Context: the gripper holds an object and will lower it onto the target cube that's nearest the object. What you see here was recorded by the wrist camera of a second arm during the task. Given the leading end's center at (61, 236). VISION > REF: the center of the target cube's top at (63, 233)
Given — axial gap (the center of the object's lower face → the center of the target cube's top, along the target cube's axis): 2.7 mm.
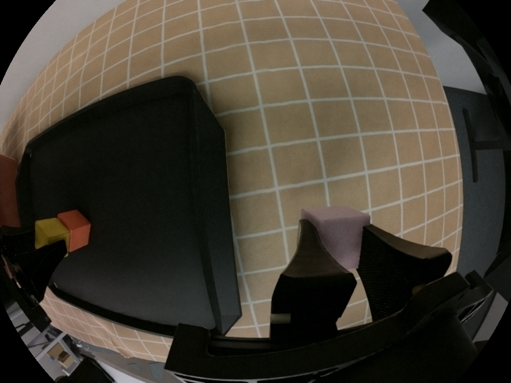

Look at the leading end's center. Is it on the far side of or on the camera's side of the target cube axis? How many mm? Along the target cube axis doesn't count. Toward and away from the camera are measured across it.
Hard to tell from this view: somewhere between 5 mm to the camera's side and 8 mm to the far side. A closer look or another angle would help.
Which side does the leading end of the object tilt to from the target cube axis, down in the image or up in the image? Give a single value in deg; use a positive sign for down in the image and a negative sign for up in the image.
4
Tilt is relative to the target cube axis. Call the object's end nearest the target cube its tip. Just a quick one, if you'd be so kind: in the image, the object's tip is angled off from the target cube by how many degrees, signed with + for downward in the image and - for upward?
+4°
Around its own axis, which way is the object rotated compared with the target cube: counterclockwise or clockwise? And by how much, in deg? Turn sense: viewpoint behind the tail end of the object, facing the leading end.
4° counterclockwise
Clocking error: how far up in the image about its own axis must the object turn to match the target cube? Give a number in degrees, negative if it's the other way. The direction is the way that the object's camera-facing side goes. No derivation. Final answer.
-4
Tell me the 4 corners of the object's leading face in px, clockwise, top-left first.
(56, 217), (70, 231), (68, 256), (54, 240)
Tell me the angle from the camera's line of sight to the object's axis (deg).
58
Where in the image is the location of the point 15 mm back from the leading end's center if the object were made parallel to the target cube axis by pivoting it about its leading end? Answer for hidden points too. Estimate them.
(52, 240)
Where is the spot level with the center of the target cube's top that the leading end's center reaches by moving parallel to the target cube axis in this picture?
(63, 236)
